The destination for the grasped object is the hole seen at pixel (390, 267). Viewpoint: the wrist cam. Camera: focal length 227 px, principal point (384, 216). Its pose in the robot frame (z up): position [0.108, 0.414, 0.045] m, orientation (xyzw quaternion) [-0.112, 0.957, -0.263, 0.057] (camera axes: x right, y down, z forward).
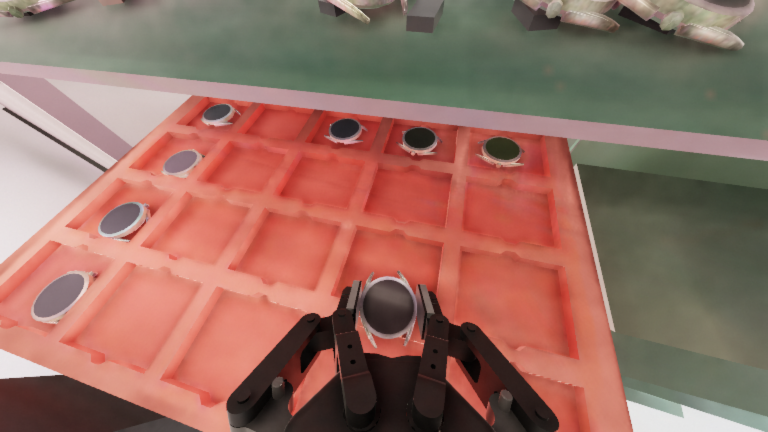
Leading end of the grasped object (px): (387, 306)
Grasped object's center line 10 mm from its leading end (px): (388, 305)
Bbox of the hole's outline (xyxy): [328, 221, 445, 328]
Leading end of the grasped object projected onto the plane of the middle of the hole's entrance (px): (387, 308)
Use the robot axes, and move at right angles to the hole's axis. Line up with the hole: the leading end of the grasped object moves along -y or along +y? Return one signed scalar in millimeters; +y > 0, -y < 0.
-34.6
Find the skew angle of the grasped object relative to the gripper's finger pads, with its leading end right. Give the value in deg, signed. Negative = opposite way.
-0.7
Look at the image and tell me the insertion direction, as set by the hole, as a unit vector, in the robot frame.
[0.00, 0.00, -1.00]
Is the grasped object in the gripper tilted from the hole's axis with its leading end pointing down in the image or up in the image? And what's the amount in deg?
4.0° up
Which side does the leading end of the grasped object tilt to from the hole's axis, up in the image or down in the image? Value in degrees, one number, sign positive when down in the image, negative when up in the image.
-4.0
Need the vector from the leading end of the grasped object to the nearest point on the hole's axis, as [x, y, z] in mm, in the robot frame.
[6.3, -34.6, 0.0]
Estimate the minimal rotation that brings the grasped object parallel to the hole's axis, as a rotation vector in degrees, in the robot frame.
[3, 6, 0]
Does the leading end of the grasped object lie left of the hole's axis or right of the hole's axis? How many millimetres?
2.3 mm left
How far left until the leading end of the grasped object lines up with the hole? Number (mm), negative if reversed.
-2.3
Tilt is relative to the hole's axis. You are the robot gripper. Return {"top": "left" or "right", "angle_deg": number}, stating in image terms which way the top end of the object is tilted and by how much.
{"top": "right", "angle_deg": 5.6}
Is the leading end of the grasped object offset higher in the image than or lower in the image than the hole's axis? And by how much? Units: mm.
35.1 mm lower
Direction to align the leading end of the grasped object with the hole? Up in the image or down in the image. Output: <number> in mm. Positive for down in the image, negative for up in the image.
-35.1
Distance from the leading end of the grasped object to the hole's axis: 35.2 mm
